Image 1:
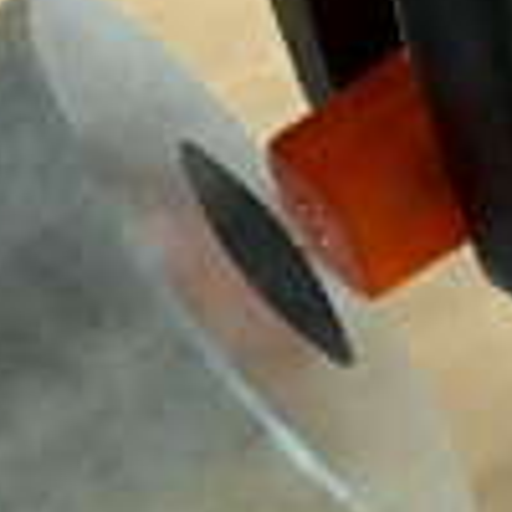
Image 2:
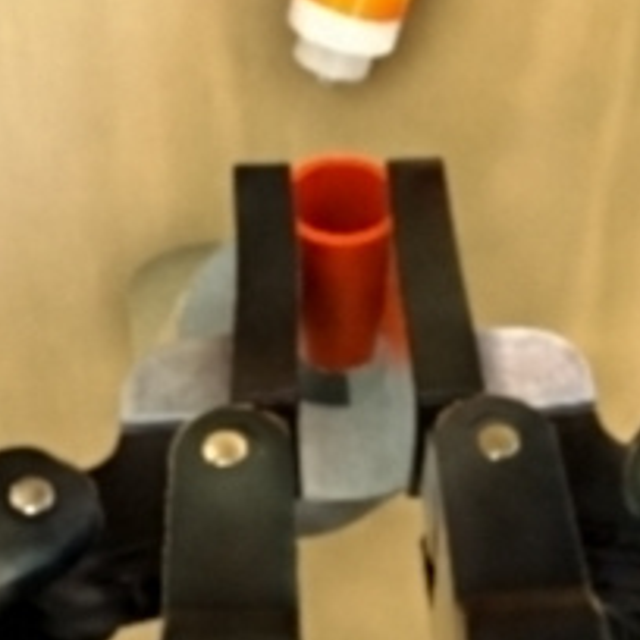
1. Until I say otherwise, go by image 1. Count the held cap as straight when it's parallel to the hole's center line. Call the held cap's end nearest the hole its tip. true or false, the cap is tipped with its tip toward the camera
true

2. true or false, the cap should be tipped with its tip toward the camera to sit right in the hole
false

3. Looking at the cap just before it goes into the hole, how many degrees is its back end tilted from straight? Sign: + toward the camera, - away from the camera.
-24.4°

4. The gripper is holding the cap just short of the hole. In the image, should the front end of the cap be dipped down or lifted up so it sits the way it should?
down

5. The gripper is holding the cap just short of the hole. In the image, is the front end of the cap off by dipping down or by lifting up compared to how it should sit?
up
